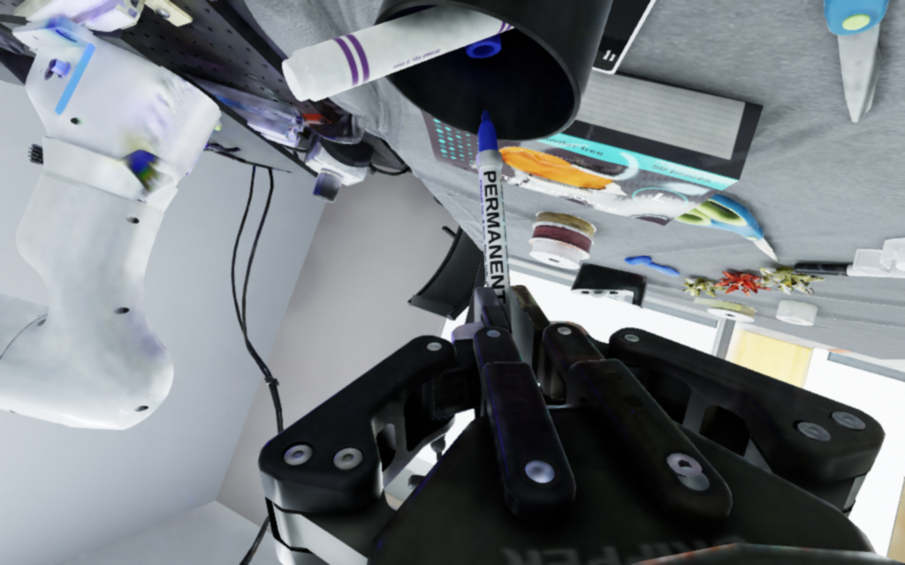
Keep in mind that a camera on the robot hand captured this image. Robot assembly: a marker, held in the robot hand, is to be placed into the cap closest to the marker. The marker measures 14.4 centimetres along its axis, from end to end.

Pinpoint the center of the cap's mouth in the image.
(483, 50)
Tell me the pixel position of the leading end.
(485, 110)
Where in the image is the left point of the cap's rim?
(473, 52)
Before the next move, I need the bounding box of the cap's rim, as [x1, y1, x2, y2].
[473, 45, 494, 55]
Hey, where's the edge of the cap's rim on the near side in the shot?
(483, 45)
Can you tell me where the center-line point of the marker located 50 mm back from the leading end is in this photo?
(492, 213)
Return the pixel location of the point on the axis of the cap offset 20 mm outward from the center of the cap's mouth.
(487, 96)
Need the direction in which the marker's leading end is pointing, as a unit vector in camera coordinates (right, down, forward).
[-0.05, -0.97, 0.22]
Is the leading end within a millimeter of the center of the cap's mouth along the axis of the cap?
No
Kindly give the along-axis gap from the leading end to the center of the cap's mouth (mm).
26.2 mm
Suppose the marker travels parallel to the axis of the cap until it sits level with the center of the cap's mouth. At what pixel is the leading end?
(480, 51)
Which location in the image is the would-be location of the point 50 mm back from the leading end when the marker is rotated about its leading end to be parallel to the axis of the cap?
(495, 220)
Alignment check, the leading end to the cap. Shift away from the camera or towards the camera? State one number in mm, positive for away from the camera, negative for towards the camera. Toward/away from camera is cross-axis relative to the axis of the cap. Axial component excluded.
0.0
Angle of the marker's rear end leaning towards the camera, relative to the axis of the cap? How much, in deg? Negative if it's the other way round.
18
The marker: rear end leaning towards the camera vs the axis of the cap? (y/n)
Yes
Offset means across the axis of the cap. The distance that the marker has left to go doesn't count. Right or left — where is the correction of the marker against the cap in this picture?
Right
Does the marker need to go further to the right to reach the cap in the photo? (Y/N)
Y
